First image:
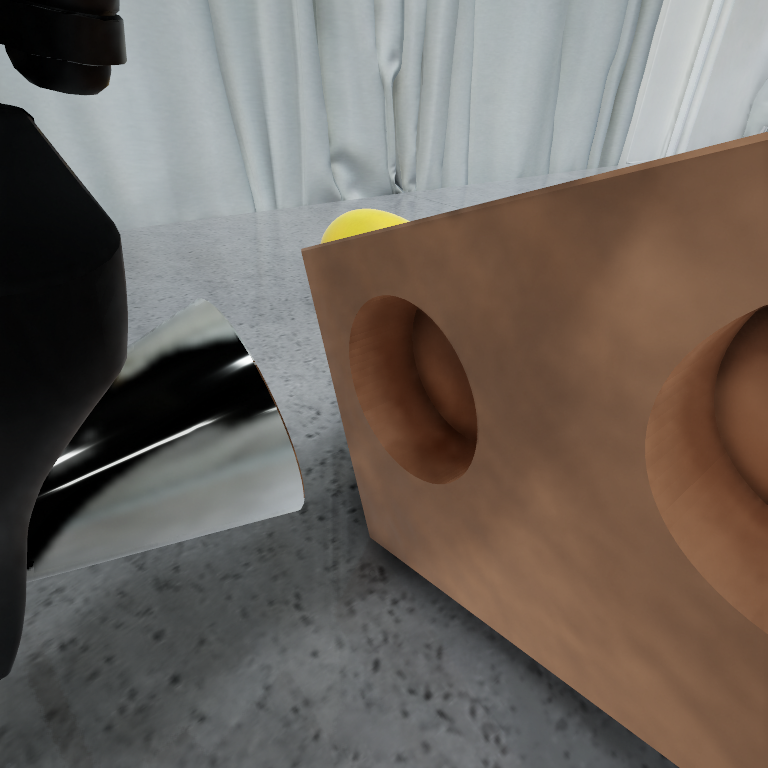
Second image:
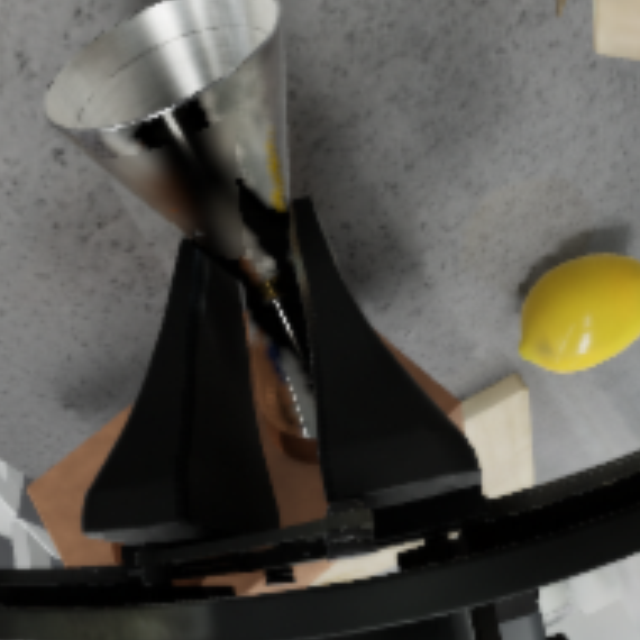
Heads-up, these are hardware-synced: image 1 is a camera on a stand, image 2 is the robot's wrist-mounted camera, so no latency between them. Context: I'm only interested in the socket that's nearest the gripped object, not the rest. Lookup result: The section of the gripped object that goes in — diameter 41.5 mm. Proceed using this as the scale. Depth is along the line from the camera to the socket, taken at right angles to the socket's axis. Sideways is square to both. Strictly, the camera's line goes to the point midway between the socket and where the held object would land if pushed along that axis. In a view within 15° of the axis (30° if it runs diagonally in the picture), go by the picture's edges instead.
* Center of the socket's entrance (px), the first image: (403, 393)
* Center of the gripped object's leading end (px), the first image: (245, 408)
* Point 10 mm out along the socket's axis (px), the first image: (366, 409)
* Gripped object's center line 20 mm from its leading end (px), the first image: (130, 460)
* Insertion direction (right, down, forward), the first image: [0.80, -0.32, 0.51]
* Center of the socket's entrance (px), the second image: (322, 406)
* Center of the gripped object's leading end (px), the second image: (322, 376)
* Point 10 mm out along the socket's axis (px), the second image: (315, 395)
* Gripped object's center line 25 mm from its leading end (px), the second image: (298, 331)
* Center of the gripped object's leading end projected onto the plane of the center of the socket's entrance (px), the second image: (343, 416)
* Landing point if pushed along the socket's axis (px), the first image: (388, 355)
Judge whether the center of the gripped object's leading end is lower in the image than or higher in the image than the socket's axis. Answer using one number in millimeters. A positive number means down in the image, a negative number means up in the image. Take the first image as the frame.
-8.8
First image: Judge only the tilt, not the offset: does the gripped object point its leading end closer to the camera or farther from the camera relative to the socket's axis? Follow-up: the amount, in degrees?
2.7 degrees closer
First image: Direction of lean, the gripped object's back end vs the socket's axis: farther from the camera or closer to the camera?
Farther
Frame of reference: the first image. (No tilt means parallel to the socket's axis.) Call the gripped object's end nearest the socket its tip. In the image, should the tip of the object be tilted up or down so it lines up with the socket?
down
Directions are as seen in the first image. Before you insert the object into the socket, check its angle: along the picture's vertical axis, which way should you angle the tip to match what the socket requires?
Down
